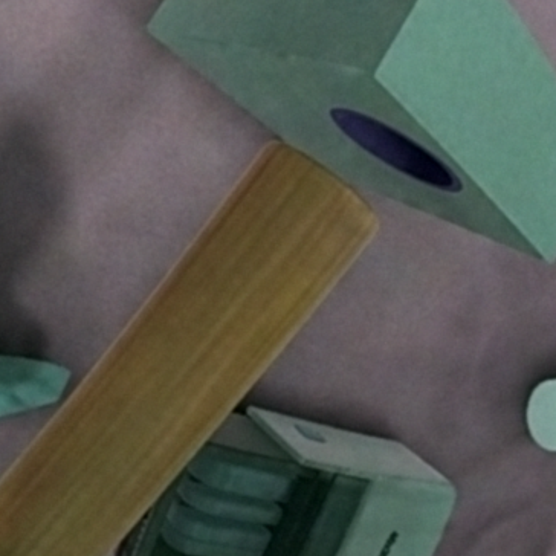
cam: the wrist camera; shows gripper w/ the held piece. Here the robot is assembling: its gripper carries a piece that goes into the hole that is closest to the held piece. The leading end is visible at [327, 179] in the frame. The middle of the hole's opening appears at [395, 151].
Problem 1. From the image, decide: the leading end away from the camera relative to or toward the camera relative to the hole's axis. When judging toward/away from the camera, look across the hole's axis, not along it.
Toward

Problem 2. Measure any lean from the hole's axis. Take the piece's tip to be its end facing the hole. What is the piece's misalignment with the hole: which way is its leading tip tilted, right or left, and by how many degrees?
Right, 5.6 degrees
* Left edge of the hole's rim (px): [339, 117]
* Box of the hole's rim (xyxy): [339, 114, 453, 186]
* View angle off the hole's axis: 77.1 degrees
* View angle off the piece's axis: 81.7 degrees
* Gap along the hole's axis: 0.0147 m
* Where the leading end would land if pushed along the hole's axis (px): [365, 116]
